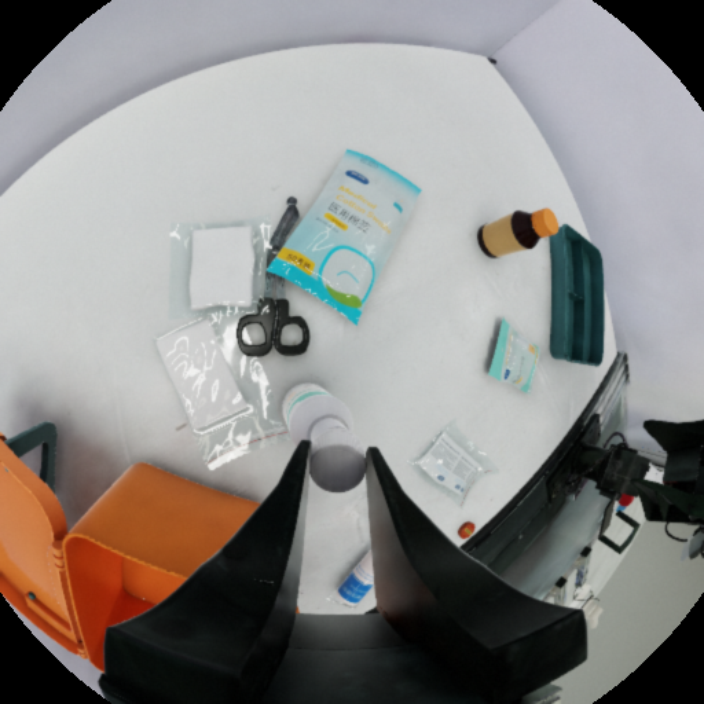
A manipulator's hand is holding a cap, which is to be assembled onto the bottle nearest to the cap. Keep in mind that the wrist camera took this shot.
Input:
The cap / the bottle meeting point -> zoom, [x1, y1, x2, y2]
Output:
[250, 380, 390, 520]
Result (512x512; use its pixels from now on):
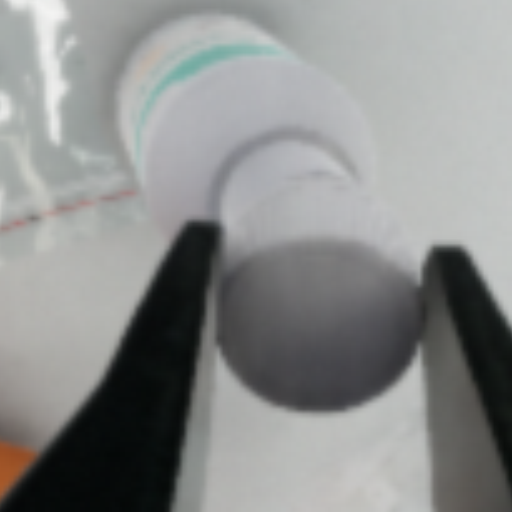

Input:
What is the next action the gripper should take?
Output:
Swing the cap's back end 15 degrees to the right, pivoting on its leading end. Move the cap 3.8 mm to the right and 1.6 mm toward the bottom of the picture. Then push it straight on.
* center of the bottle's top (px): (314, 239)
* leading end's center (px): (316, 267)
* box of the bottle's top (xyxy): [243, 172, 382, 304]
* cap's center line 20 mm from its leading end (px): (319, 328)
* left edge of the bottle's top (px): (243, 246)
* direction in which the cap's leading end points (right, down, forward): [-0.07, -0.07, 1.00]
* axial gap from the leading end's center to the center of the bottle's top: 14.9 mm
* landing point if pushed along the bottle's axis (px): (290, 233)
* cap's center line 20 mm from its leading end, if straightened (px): (358, 322)
